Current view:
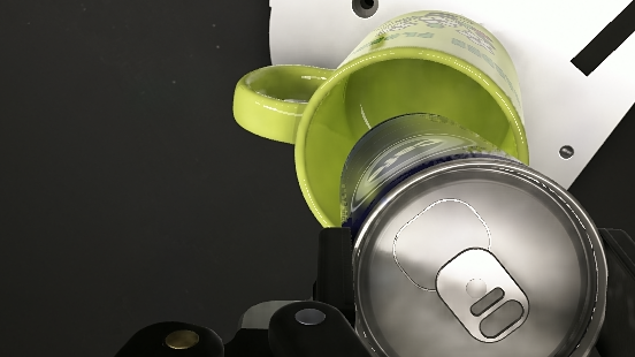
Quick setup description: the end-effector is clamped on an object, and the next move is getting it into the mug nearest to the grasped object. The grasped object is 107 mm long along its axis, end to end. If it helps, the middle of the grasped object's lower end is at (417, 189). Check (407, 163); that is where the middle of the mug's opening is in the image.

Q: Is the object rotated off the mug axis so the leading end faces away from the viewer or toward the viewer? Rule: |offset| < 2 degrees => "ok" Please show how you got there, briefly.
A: Leading end at (417, 189)
50 mm back along its center line: (438, 224)
If it were straight, that would be at (398, 257)
The difference has a component of 40.2 px toward the viewer
At about 3.45 px/mm, that's 40.2 / 3.45 = 11.7 mm
Its rear end leans asin(11.7 / 50) = 14° that way, so its leading end points away from the viewer
Answer: away
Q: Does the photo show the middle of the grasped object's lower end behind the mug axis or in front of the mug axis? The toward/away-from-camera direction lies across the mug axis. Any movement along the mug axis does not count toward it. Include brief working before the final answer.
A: Leading end at (417, 189), mug at (407, 163)
Gap along the axis ≈ 34.9 mm
Pushed straight in, it lands at (426, 155)
Its miss has a component of 13.6 px toward the viewer
Scale that way ≈ 2.6 px/mm
Offset = 13.6 / 2.6 = 5.2 mm
Answer: in front
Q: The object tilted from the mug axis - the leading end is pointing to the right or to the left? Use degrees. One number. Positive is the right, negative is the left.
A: -8
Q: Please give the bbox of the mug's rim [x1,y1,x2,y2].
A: [302, 58, 518, 261]
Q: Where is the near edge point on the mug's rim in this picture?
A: (438, 61)
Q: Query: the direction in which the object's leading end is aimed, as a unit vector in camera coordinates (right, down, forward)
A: [0.03, -0.13, 0.99]
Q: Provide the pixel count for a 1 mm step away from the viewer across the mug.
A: 2.6
